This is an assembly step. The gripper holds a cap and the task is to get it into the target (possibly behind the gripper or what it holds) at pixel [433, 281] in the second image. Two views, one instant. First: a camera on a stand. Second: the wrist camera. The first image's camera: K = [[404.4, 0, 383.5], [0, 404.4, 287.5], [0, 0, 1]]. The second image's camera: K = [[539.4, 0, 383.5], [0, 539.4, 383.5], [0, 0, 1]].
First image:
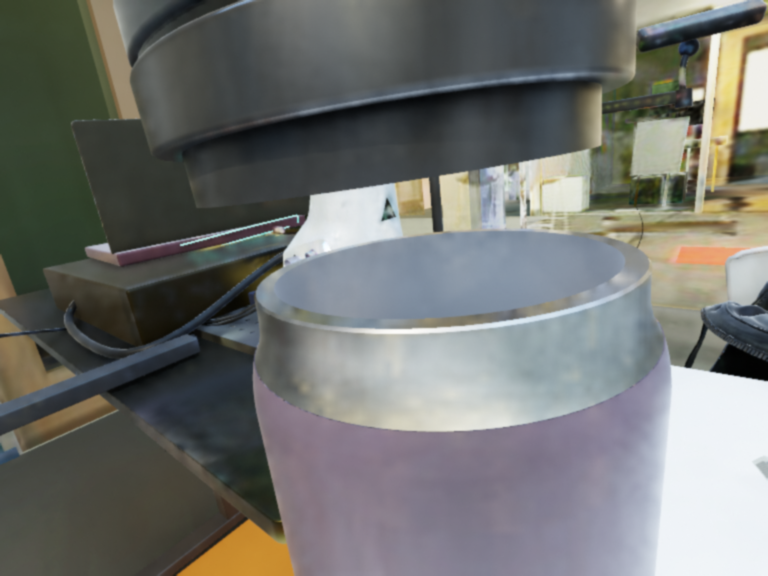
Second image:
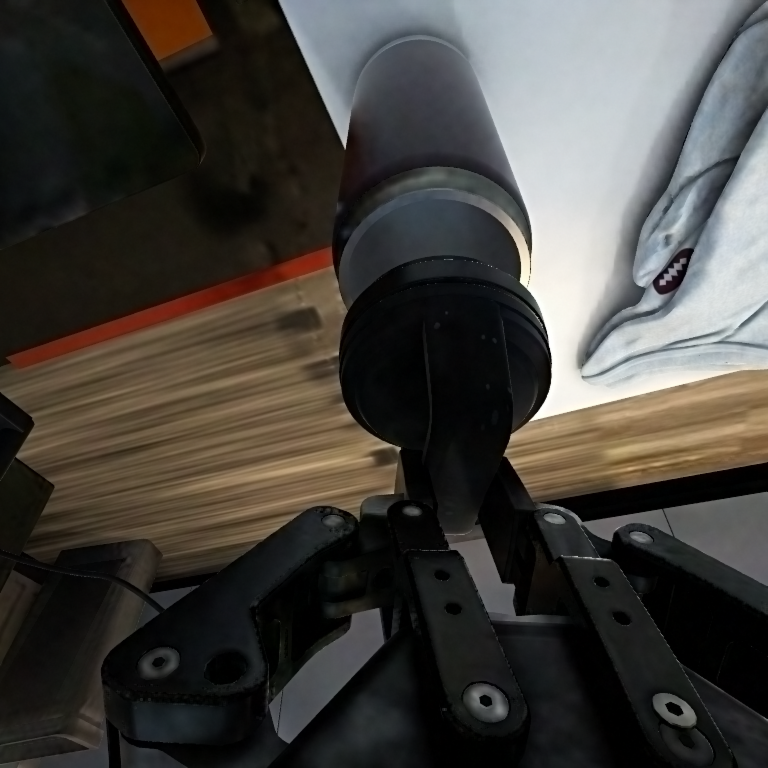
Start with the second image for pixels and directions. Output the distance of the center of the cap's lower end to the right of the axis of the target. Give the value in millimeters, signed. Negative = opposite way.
0

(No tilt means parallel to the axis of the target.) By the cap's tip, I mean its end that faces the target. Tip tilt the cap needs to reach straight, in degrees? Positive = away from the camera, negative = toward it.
+2°

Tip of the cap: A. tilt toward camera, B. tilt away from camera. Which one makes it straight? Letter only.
B

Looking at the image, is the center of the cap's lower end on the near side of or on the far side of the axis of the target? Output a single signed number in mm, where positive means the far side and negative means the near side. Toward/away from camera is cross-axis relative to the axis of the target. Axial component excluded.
11

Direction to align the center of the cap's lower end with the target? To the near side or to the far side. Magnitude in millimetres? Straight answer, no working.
11 mm to the near side

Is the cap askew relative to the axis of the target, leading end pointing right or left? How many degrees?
1° right

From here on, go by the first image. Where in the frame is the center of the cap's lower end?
[392, 174]

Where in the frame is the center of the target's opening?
[437, 260]

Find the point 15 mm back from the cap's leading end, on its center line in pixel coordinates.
[380, 88]

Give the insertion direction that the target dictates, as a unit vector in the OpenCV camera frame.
[0.11, 0.95, 0.28]

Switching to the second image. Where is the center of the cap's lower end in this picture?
[439, 330]

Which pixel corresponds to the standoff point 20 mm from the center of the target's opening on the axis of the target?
[436, 311]

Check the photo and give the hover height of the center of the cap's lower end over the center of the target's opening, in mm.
19

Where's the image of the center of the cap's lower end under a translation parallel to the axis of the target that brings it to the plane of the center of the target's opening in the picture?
[436, 301]

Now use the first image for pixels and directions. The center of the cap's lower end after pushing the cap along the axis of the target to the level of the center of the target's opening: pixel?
[402, 271]

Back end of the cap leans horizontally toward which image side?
Left

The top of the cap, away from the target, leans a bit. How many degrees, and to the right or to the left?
2° to the left
